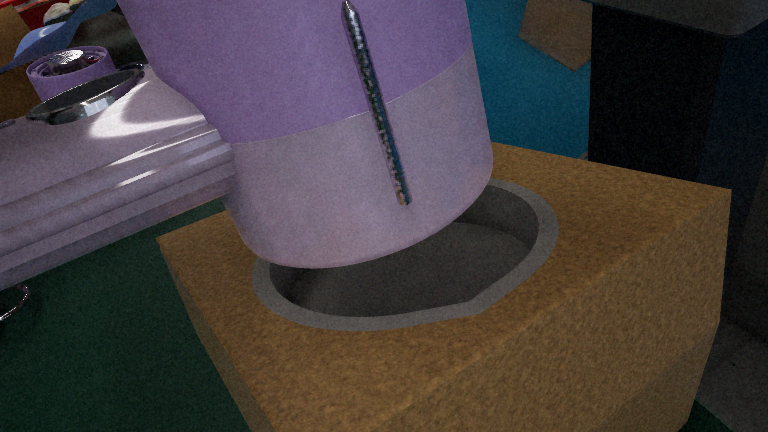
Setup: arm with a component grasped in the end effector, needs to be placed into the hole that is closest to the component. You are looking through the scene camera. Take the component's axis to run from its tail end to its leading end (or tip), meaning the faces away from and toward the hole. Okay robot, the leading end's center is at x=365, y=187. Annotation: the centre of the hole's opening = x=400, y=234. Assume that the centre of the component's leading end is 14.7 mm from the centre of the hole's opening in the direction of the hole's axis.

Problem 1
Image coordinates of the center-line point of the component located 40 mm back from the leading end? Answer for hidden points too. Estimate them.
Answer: x=308, y=24

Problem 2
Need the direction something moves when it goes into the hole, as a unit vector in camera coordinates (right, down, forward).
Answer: [0.19, 0.89, 0.41]

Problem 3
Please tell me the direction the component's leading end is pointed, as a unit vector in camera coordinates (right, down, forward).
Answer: [0.27, 0.81, 0.52]

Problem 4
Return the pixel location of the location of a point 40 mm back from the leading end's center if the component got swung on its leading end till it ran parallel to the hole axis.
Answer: x=325, y=17

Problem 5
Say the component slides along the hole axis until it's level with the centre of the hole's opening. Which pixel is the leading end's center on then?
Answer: x=376, y=239

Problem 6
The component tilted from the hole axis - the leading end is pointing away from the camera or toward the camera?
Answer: away

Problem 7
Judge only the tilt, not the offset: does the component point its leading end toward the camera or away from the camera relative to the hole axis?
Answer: away

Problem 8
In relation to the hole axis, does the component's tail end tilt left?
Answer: yes
